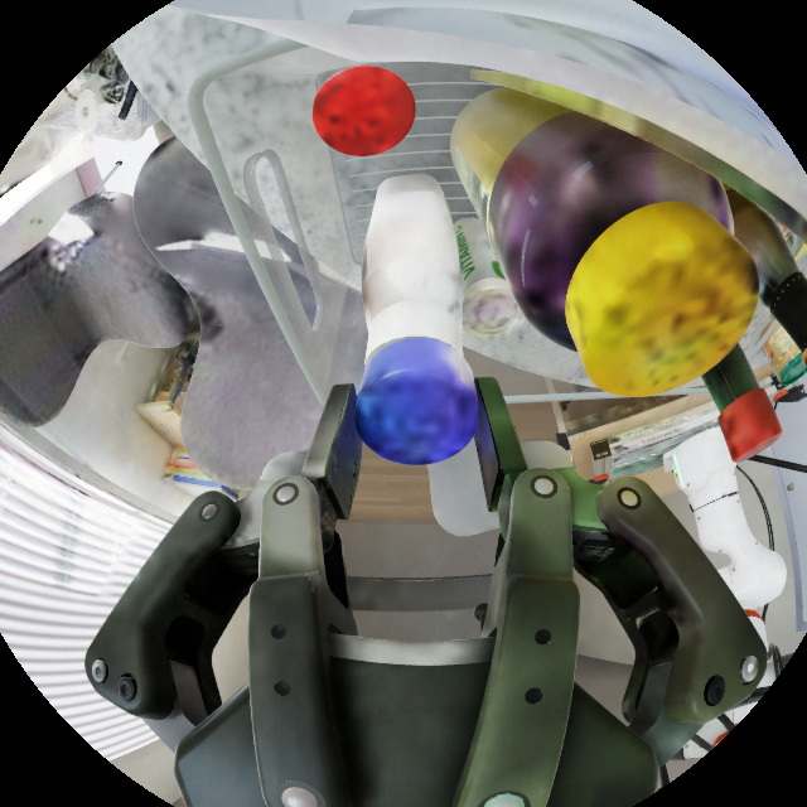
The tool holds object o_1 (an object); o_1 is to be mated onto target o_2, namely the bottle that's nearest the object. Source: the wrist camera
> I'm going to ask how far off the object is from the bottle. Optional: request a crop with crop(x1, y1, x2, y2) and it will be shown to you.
crop(300, 280, 490, 470)
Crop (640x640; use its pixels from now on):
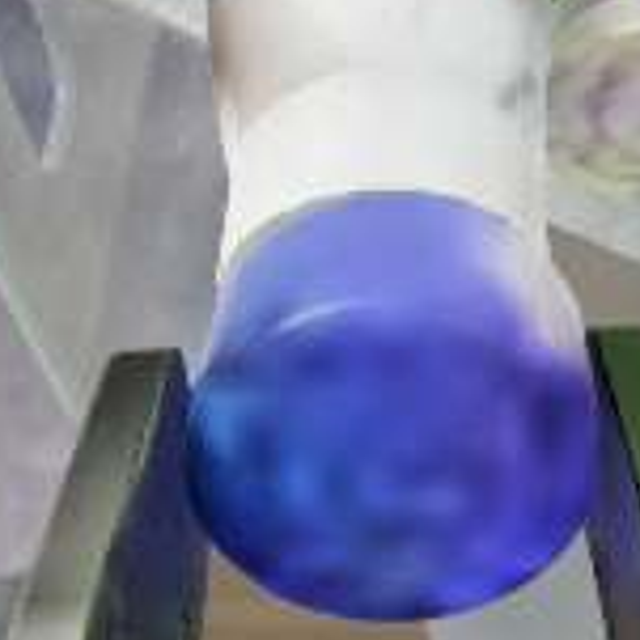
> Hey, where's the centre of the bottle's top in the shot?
(386, 312)
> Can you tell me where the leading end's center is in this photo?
(395, 370)
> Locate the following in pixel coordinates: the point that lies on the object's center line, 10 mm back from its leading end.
(394, 435)
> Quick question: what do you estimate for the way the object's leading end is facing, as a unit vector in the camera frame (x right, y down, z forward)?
[0.05, -0.64, 0.77]
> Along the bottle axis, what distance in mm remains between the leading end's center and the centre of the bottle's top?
7.0 mm
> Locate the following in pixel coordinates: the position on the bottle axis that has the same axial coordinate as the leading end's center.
(387, 368)
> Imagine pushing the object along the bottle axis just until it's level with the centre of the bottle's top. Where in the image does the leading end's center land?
(393, 314)
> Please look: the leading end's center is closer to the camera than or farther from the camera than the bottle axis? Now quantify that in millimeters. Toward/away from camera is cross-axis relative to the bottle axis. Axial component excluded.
0.4 mm farther
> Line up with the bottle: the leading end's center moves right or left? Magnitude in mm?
0.8 mm left
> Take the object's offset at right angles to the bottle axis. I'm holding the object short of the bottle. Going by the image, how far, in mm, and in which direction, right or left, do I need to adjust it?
0.8 mm, left
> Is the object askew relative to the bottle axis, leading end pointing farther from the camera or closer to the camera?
Farther
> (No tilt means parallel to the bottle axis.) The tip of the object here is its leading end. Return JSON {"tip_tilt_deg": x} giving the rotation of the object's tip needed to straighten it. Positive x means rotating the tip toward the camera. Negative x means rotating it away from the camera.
{"tip_tilt_deg": 18}
